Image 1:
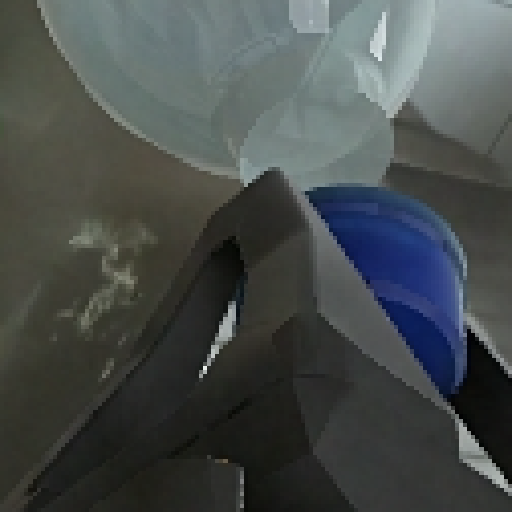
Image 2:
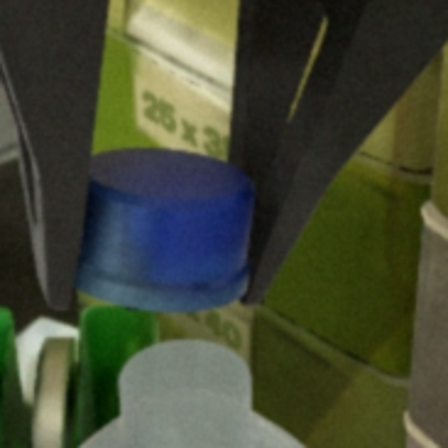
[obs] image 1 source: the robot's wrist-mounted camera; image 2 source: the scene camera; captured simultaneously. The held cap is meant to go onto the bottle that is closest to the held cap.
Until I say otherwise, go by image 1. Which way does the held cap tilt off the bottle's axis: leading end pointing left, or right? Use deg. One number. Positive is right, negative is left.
+14
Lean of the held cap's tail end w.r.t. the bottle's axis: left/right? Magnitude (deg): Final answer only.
14 degrees left
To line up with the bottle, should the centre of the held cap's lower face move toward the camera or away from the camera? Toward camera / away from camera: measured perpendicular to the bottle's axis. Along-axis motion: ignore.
toward
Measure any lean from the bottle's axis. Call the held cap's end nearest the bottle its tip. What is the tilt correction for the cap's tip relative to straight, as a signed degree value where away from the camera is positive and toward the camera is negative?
-5°
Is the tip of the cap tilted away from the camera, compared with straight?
Yes
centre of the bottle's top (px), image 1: (317, 154)
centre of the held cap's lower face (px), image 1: (350, 276)
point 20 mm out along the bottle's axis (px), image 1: (348, 233)
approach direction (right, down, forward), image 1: [-0.23, -0.65, 0.73]
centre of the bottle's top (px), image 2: (184, 379)
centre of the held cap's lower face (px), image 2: (153, 274)
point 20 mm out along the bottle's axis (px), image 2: (180, 296)
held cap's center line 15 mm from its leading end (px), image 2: (162, 198)
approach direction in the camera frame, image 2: [0.11, 0.79, 0.61]
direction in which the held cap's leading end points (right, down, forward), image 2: [-0.06, 0.90, 0.44]
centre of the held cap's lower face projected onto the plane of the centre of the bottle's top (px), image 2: (159, 369)
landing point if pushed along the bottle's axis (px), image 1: (315, 183)
